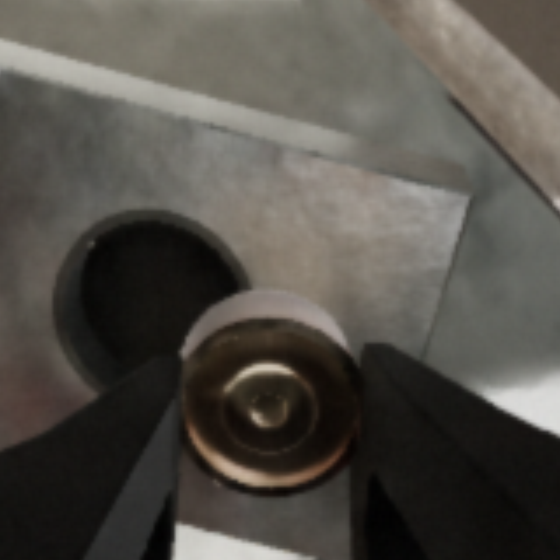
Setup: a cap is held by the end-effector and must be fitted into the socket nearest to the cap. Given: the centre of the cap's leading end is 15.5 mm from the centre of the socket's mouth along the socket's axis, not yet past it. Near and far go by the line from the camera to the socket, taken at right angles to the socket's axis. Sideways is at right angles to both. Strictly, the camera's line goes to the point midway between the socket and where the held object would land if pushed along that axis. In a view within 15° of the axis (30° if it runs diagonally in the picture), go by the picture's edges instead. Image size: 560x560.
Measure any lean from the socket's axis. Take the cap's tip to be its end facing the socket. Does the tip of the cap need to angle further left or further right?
Further right
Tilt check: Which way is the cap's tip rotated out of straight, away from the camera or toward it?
The tip is rotated 3° away from the camera.
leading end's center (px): [266, 374]
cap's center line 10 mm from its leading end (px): [266, 412]
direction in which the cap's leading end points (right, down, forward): [-0.06, -0.08, 1.00]
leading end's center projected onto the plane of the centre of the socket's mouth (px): [278, 323]
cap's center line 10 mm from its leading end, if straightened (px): [257, 414]
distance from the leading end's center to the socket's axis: 15.6 mm
